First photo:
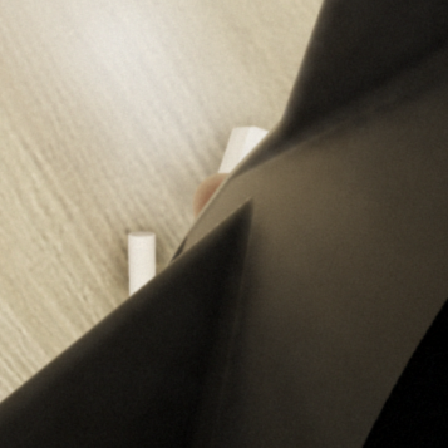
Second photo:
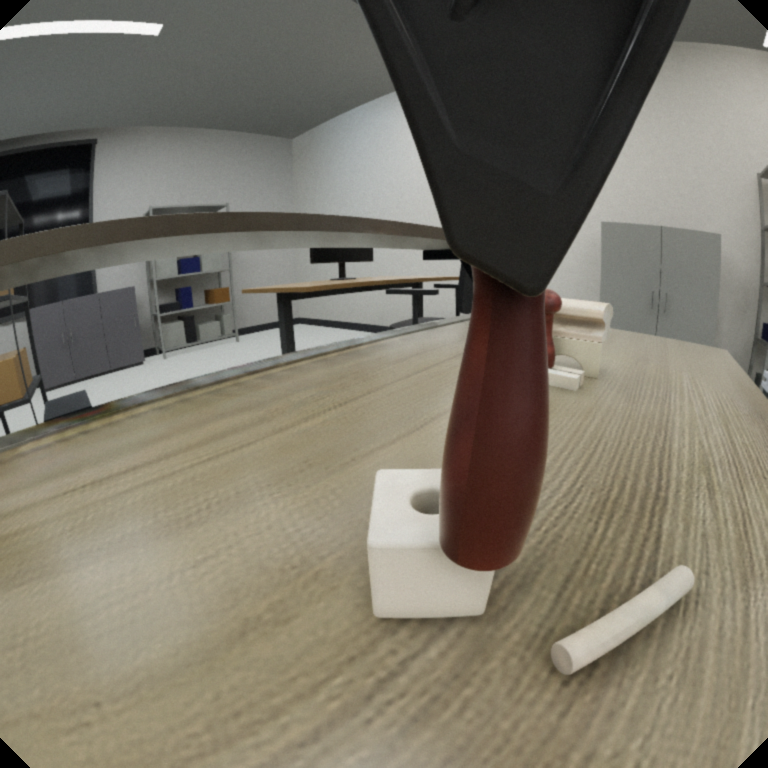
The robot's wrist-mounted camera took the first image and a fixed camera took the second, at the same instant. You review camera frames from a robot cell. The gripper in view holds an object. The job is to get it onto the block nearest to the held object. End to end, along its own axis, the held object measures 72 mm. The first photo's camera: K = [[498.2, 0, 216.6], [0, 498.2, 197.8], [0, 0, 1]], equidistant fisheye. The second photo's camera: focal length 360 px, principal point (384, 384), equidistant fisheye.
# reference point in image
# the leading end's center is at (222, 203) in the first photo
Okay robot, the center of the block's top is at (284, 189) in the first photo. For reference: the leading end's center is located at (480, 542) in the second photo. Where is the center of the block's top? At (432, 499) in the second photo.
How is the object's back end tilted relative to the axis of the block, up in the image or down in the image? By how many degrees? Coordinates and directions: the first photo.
1° down
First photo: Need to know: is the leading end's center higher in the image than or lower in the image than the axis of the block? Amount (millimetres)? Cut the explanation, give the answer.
3.6 mm lower
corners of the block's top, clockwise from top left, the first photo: (251, 124), (344, 157), (313, 250), (219, 222)
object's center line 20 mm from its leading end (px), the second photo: (494, 459)
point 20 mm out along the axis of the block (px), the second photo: (435, 424)
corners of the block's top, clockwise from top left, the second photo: (376, 467), (481, 465), (505, 538), (365, 542)
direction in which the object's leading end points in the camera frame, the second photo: [0.01, 0.95, 0.32]
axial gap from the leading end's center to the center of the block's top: 0.3 mm
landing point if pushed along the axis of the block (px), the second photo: (480, 543)
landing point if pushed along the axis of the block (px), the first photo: (222, 203)
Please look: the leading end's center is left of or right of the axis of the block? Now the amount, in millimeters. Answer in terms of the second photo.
11.6 mm right
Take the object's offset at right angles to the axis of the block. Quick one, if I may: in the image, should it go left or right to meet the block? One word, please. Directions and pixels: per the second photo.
left
